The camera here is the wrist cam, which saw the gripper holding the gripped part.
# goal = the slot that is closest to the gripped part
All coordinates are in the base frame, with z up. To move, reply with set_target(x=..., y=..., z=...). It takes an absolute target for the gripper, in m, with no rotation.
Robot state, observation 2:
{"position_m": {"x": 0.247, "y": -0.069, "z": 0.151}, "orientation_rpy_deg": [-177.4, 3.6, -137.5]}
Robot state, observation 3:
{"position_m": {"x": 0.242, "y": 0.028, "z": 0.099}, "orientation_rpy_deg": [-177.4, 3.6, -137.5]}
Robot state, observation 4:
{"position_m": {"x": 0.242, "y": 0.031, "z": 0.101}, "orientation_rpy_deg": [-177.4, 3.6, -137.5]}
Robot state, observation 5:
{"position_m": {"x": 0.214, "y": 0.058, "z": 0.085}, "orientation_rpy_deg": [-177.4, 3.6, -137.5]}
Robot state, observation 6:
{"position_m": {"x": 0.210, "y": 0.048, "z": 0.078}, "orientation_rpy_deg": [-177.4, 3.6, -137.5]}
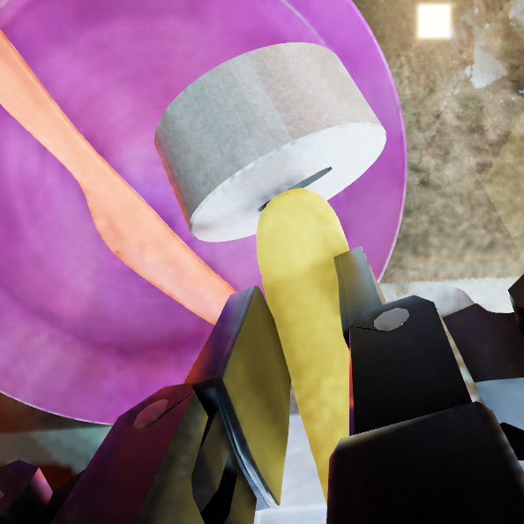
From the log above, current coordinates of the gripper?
{"x": 0.210, "y": 0.048, "z": 0.078}
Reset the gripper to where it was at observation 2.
set_target(x=0.247, y=-0.069, z=0.151)
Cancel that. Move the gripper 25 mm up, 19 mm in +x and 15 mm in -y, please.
set_target(x=0.229, y=0.033, z=0.103)
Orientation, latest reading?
[-177.4, 3.6, -137.5]
